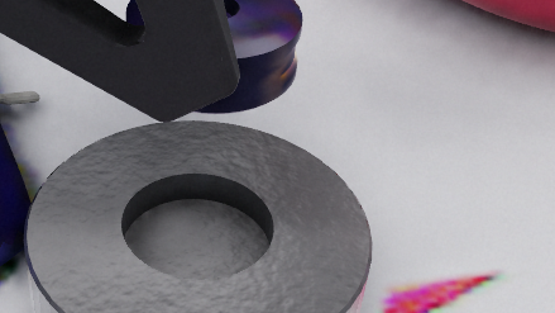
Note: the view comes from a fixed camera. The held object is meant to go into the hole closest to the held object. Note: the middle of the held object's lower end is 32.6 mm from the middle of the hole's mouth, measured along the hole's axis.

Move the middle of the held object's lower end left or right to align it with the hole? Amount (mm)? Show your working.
Lower end at x=211, y=68, hole at x=197, y=223
Gap along the axis ≈ 32.6 mm
Pushed straight in, it lands at x=203, y=214
Its miss has a component of 5.4 px right
Scale that way ≈ 5.36 px/mm
Offset = 5.4 / 5.36 = 1.0 mm
So: left, 1.0 mm
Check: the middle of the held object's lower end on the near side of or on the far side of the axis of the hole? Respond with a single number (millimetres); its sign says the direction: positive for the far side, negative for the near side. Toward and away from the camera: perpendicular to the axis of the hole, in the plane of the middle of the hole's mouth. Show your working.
Lower end at x=211, y=68, hole at x=197, y=223
Gap along the axis ≈ 32.6 mm
Pushed straight in, it lands at x=203, y=214
Its miss has a component of 9.0 px to the far side
Scale that way ≈ 3.68 px/mm
Offset = 9.0 / 3.68 = 2.4 mm
So: 2.4
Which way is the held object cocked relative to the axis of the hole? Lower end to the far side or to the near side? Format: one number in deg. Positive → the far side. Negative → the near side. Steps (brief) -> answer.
If it were straight, the held object would be seen about 56° from end-on
It's seen about 58° from end-on
Its top leans 58 - 56 = 2° to the far side, so its lower end points to the near side
So: -2
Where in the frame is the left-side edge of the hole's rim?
x=121, y=218
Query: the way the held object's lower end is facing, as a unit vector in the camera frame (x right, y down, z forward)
[-0.01, 0.78, 0.62]
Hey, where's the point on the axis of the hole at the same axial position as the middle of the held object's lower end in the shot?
x=204, y=77
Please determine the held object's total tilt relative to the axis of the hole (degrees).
1°
